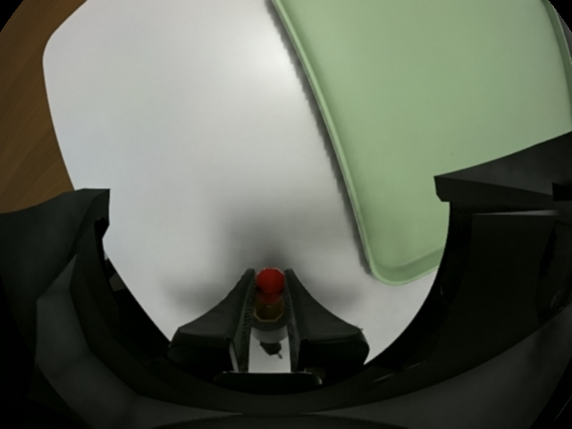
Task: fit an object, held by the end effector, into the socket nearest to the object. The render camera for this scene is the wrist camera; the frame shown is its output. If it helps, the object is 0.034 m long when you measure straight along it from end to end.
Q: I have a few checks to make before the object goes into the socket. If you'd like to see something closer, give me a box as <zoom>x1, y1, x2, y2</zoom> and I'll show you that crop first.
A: <zoom>220, 250, 320, 350</zoom>
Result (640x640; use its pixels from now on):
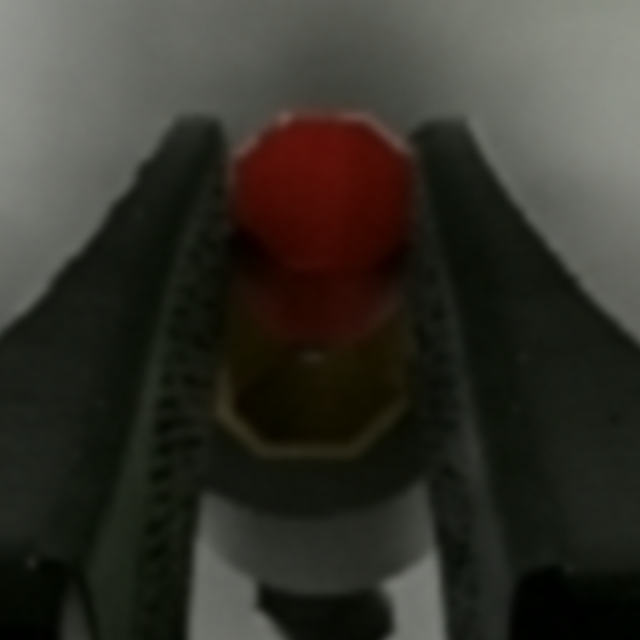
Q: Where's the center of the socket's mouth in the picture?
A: x=308, y=356
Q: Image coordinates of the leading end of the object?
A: x=311, y=353
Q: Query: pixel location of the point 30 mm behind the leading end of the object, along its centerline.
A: x=325, y=213
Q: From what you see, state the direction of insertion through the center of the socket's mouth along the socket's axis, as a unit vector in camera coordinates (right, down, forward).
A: [0.00, 0.74, 0.67]
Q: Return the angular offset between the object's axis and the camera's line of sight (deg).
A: 25°
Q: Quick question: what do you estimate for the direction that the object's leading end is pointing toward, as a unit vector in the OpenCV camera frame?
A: [-0.10, 0.74, 0.67]
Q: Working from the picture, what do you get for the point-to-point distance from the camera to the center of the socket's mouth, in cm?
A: 16.6 cm
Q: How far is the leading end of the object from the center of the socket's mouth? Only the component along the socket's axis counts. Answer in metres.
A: 0.0024 m
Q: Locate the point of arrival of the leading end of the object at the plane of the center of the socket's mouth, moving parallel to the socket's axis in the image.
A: x=312, y=363
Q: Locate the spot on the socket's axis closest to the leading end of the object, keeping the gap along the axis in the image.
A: x=307, y=347
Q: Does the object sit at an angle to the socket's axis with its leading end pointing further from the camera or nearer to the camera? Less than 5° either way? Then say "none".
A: none
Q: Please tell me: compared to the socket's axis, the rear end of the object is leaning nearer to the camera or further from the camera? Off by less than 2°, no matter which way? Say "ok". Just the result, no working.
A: ok
